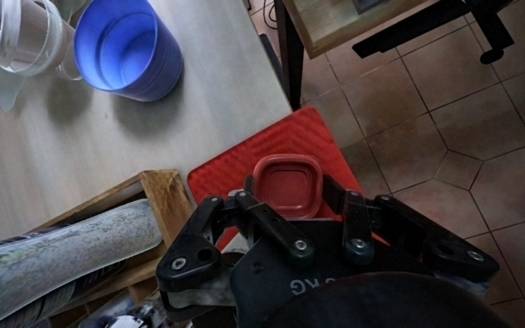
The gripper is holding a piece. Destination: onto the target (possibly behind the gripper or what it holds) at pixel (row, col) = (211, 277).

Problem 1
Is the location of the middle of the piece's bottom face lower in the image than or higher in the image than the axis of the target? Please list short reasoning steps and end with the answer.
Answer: Leading end at (287, 186), target at (277, 211)
Gap along the axis ≈ 20.0 mm
Pushed straight on, it lands at (288, 184)
Its miss has a component of 27.7 px toward the top of the picture
Scale that way ≈ 0.88 px/mm
Offset = 27.7 / 0.88 = 31.5 mm
=> higher

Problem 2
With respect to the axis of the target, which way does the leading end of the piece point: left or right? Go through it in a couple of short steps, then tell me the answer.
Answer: Leading end at (287, 186)
10 mm back along its center line: (289, 189)
If it were straight, that would be at (287, 187)
The difference has a component of 2.4 px right
At about 1.06 px/mm, that's 2.4 / 1.06 = 2.3 mm
Its rear end leans asin(2.3 / 10) = 13° that way, so its leading end points left
=> left

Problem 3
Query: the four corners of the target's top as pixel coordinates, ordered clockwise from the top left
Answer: (181, 173), (313, 101), (399, 259), (244, 314)

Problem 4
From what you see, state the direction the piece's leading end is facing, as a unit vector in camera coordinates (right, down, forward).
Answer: [-0.05, -0.15, 0.99]

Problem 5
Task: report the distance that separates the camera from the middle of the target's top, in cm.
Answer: 19.8 cm

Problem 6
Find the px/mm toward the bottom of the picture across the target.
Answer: 0.9
